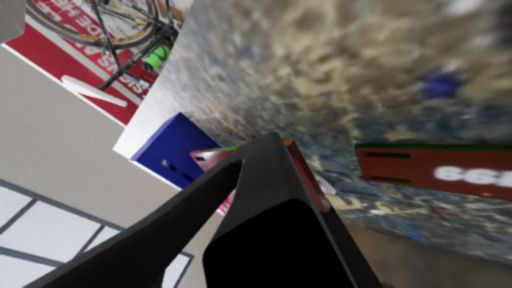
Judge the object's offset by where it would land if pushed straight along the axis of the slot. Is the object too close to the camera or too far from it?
Too far
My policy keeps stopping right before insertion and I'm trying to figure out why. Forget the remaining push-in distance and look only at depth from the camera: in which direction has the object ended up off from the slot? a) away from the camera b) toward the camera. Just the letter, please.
a
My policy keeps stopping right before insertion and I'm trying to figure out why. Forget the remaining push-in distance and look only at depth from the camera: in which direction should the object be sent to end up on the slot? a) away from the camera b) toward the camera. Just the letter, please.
b
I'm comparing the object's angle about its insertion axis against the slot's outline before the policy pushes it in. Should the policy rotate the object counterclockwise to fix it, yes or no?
Yes.
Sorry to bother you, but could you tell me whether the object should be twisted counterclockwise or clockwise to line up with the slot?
Counterclockwise
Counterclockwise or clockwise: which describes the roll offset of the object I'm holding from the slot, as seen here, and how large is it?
Clockwise, 12.5°.
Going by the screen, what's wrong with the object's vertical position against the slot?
It's high
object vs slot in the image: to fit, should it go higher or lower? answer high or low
low
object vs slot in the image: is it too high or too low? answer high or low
high
